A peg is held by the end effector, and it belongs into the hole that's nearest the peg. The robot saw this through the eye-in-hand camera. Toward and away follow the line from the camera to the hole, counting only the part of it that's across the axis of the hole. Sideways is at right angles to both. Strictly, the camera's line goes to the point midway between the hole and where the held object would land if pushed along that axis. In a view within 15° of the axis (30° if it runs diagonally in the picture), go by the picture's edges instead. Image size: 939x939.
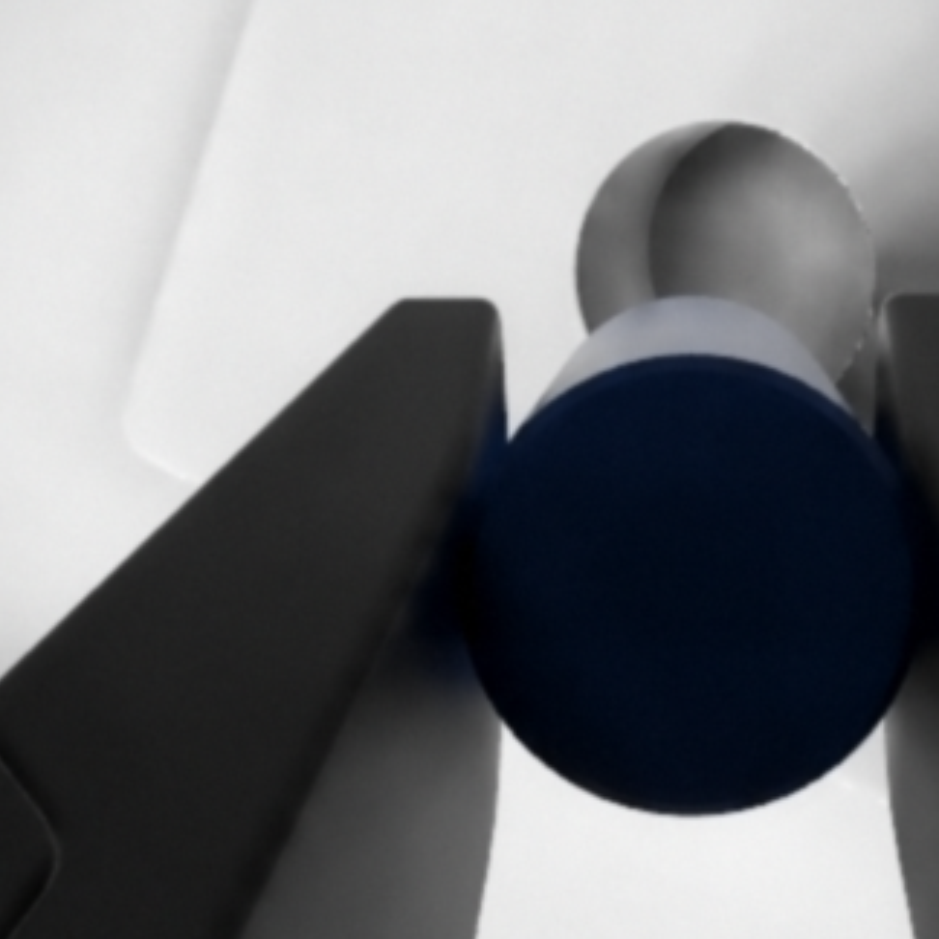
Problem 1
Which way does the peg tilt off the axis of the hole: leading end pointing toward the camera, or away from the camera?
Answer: away
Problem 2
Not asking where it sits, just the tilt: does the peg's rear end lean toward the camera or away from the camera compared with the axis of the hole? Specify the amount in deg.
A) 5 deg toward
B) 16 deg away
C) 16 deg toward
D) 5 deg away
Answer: C
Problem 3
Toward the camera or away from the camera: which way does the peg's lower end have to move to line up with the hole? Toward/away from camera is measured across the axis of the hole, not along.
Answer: toward
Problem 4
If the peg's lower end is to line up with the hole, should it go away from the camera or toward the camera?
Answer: toward
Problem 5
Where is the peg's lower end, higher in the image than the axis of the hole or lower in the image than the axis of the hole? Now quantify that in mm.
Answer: lower, 7.5 mm
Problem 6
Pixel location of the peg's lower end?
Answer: (691, 446)
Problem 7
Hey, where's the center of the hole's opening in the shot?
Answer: (722, 276)
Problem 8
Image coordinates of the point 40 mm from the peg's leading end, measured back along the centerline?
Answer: (691, 552)
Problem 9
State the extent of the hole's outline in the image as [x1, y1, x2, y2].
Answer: [575, 121, 872, 428]
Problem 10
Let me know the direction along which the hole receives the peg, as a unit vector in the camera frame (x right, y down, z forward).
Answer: [0.26, -0.17, 0.95]
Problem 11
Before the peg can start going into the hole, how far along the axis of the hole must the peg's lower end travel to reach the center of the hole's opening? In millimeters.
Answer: 6.4 mm
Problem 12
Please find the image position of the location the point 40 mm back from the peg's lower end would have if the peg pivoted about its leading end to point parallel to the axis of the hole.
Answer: (405, 613)
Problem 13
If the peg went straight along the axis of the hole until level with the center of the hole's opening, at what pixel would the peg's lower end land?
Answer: (723, 428)
